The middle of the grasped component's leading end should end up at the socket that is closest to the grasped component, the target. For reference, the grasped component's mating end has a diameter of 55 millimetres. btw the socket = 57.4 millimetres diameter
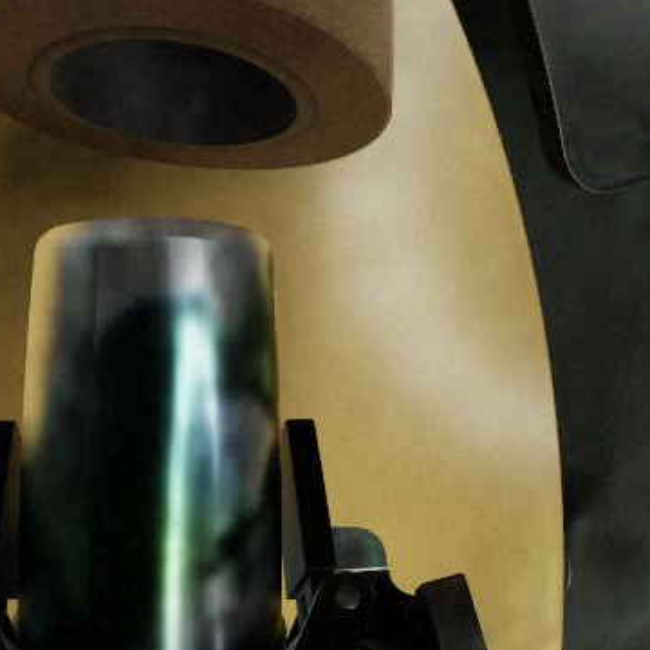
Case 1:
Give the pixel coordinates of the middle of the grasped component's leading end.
(154, 233)

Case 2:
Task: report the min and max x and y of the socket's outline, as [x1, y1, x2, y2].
[47, 39, 297, 145]

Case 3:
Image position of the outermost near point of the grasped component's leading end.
(158, 213)

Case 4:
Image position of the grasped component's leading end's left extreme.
(44, 233)

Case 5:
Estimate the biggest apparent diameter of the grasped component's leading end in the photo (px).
222 px

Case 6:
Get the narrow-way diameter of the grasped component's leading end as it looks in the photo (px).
33 px

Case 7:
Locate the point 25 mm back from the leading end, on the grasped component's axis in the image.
(152, 347)

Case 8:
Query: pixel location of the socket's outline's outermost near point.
(180, 41)

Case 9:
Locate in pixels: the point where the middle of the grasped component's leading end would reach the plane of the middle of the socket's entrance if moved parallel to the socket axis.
(174, 101)

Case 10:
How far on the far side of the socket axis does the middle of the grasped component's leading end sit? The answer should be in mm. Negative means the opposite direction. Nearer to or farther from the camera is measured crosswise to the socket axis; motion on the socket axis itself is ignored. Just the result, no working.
0

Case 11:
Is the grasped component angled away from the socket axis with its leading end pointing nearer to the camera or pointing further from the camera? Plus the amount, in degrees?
Nearer, 3°

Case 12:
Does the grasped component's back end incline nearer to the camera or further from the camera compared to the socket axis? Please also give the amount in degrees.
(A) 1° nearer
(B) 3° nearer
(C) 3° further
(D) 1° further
C
